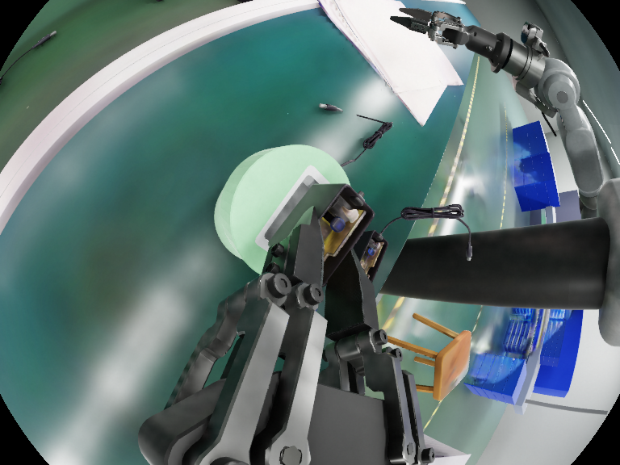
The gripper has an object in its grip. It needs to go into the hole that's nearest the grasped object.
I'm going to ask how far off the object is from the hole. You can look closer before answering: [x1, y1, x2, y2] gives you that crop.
[230, 140, 380, 290]
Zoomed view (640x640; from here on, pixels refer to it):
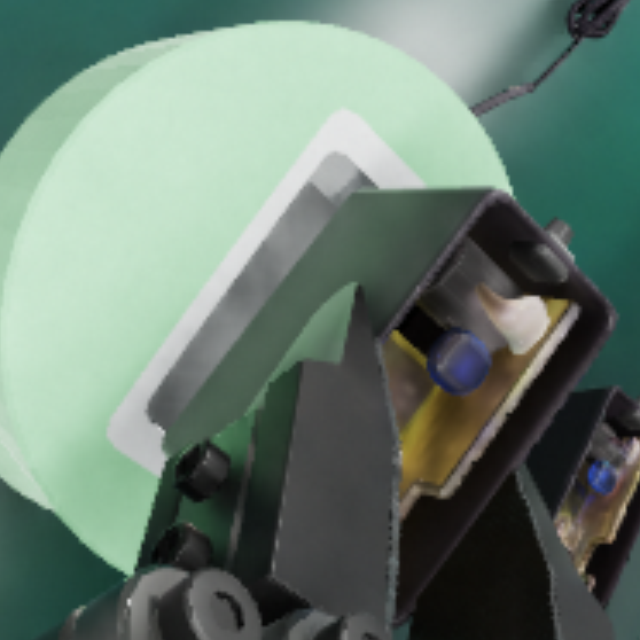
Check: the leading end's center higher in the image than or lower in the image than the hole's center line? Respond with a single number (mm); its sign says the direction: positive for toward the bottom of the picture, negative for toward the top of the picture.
+4
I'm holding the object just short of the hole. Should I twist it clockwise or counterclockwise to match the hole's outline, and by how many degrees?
Counterclockwise, 1.9 degrees.
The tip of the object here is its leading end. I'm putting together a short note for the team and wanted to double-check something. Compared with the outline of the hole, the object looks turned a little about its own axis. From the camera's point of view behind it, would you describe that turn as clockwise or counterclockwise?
Clockwise
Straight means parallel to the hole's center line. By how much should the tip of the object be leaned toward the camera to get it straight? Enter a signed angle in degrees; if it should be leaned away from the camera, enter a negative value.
9.1°
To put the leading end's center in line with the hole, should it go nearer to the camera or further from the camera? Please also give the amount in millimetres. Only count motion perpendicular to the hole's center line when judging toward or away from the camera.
0 mm
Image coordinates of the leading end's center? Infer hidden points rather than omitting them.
(318, 364)
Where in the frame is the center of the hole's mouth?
(299, 326)
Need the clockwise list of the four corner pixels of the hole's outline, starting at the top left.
(334, 143), (441, 250), (267, 502), (138, 414)
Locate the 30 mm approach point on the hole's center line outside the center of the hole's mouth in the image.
(407, 368)
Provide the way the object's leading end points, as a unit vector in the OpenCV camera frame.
[-0.40, -0.17, 0.90]
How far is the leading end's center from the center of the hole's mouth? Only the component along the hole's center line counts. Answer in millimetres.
9 mm
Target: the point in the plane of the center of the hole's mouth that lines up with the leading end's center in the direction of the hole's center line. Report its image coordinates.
(288, 351)
